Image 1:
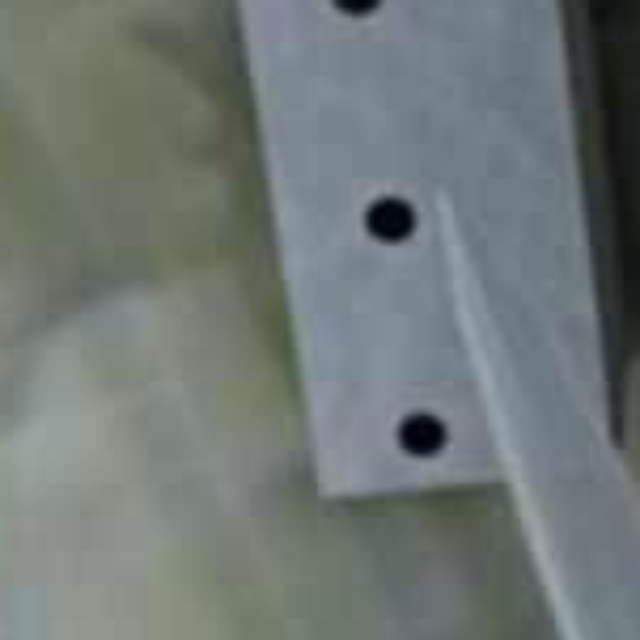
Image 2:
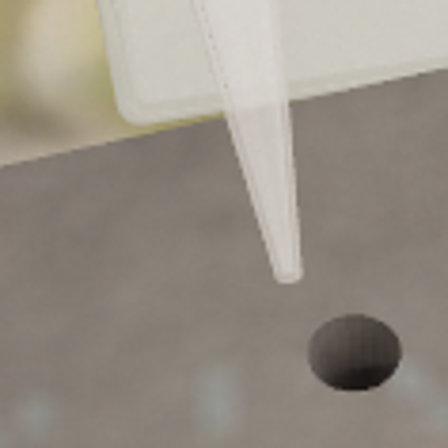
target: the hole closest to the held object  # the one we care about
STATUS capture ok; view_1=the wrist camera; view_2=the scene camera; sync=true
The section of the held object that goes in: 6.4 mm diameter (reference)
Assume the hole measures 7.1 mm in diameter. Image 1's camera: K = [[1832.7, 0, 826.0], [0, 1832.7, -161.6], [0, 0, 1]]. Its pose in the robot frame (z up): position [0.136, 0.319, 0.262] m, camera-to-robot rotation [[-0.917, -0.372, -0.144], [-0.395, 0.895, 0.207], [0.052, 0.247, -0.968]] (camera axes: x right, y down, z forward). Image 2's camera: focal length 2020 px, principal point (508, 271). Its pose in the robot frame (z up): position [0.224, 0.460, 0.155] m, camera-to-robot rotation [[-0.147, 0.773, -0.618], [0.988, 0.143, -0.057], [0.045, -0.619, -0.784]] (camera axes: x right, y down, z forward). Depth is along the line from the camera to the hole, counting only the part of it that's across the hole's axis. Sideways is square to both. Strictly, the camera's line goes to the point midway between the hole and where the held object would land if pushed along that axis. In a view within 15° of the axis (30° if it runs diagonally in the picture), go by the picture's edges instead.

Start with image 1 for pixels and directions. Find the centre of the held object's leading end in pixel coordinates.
(448, 196)
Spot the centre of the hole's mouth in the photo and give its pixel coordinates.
(390, 220)
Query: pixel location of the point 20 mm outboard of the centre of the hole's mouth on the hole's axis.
(362, 291)
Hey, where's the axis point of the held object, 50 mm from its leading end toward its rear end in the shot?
(515, 356)
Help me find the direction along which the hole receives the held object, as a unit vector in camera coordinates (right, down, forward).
[-0.05, -0.25, 0.97]
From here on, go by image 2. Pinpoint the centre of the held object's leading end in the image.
(289, 275)
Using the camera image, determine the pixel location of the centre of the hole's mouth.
(354, 352)
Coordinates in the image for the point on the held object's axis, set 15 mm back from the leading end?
(257, 110)
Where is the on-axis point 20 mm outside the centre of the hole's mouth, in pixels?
(349, 178)
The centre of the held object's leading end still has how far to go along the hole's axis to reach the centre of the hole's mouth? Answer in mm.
0 mm
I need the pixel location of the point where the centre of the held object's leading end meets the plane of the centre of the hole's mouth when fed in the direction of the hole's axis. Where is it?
(289, 278)
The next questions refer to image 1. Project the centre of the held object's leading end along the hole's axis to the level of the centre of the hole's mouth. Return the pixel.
(448, 195)
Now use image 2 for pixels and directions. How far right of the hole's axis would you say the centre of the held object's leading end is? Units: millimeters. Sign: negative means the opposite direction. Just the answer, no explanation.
-5
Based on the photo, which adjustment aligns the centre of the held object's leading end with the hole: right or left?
right
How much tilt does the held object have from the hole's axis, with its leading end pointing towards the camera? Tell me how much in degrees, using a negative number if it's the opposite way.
16
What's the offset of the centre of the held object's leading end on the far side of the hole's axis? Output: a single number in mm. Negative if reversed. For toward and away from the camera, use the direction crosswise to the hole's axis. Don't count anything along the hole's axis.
7
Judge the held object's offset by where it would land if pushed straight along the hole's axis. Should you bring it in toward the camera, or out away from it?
In toward the camera
